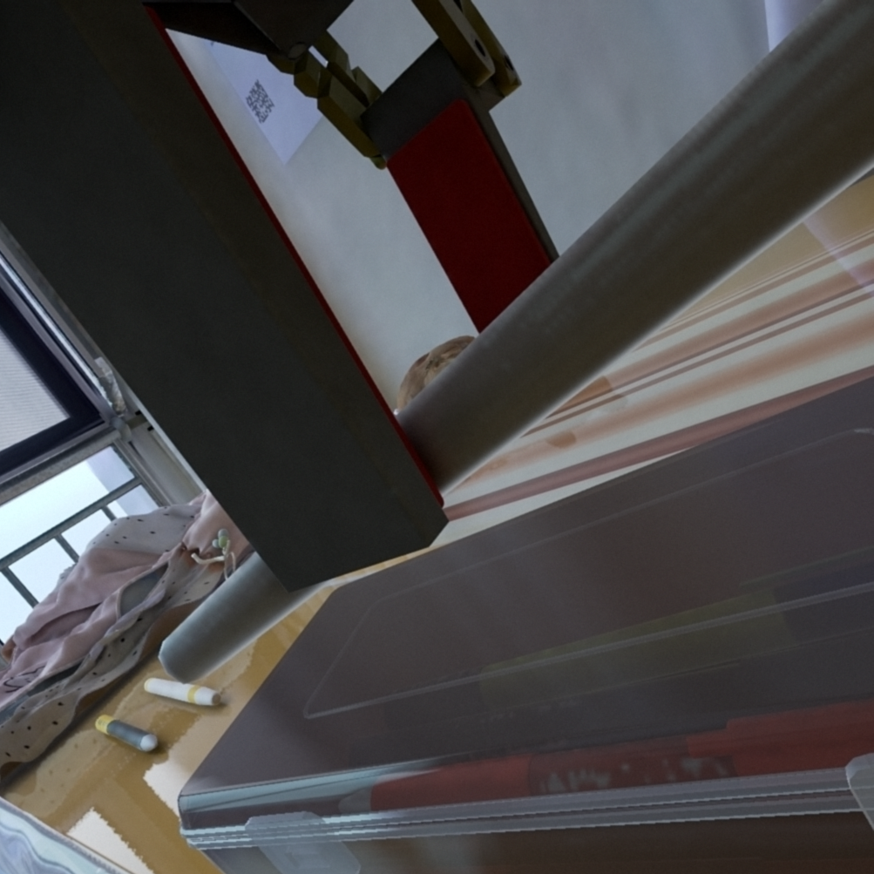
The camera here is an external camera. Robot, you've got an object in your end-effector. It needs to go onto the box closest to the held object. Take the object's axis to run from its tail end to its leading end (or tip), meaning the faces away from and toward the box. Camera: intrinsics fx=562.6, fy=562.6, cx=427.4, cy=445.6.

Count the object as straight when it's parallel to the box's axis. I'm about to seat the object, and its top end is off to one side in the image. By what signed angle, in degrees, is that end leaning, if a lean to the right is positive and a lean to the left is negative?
-9°

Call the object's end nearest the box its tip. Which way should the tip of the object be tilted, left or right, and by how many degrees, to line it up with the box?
Left, 9 degrees

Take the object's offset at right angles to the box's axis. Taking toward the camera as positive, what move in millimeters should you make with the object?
-7.0 mm

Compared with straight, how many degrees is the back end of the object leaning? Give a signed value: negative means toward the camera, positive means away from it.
+9°

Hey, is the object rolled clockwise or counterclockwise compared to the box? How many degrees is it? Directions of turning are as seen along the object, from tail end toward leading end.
3° clockwise

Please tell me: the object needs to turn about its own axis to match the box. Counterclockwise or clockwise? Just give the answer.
Counterclockwise

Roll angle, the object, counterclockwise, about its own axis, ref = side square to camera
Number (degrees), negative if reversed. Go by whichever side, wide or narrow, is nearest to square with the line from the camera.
-29
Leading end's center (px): [498, 423]
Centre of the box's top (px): [546, 585]
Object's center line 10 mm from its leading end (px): [459, 379]
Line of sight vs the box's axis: 62°
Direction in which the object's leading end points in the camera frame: [0.66, 0.75, 0.02]
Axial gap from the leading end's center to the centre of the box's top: 34.4 mm
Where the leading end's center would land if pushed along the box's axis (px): [596, 577]
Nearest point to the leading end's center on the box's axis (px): [452, 442]
